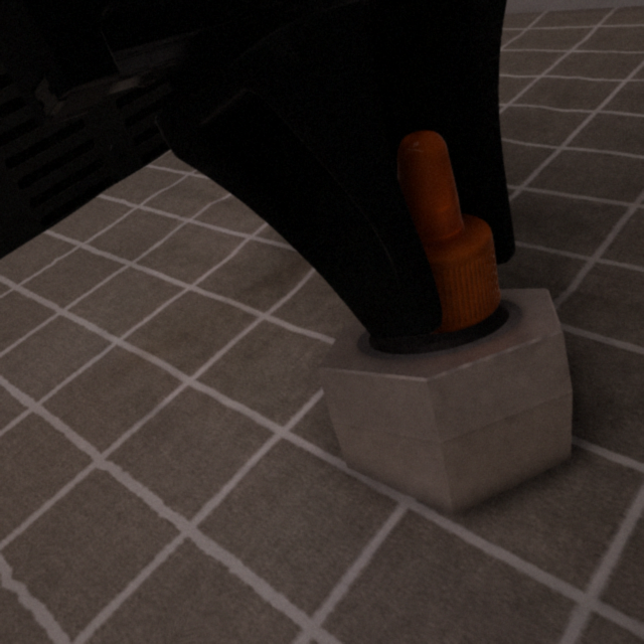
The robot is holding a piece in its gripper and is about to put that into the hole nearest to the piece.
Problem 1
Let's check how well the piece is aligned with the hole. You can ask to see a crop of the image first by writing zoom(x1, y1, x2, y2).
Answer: zoom(310, 140, 620, 450)
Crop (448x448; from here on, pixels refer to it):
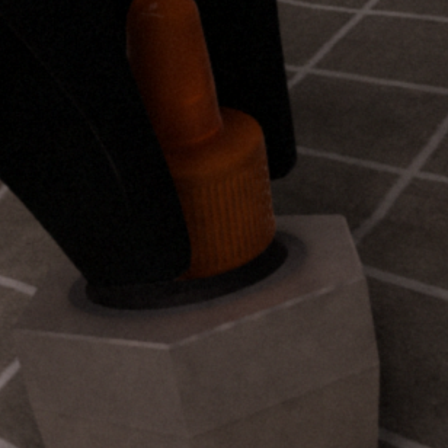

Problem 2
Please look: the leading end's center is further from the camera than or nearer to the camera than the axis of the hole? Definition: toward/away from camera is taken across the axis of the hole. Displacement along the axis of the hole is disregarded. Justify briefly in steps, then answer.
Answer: Leading end at (188, 233), hole at (183, 269)
Gap along the axis ≈ 5.6 mm
Pushed straight in, it lands at (193, 261)
Its miss has a component of 5.2 px further from the camera
Scale that way ≈ 1.68 px/mm
Offset = 5.2 / 1.68 = 3.1 mm
Answer: Further

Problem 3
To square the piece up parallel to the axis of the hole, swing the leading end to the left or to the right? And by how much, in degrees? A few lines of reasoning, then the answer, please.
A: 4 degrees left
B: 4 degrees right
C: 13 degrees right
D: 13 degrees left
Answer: Leading end at (188, 233)
30 mm back along its center line: (169, 83)
If it were straight, that would be at (154, 75)
The difference has a component of 12.9 px to the right
At about 5.86 px/mm, that's 12.9 / 5.86 = 2.2 mm
Its tail end leans asin(2.2 / 30) = 4° that way, so its leading end points to the left
Answer: B

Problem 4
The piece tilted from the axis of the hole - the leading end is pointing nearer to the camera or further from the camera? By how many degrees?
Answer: Further, 15 degrees

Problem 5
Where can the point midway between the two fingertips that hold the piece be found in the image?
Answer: (194, 222)

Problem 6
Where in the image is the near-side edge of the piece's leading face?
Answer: (196, 280)

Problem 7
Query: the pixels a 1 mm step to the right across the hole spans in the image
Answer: 5.5

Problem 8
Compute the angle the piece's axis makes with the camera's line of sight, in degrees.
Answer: 59 degrees

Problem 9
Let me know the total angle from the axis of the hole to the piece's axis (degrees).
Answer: 15 degrees
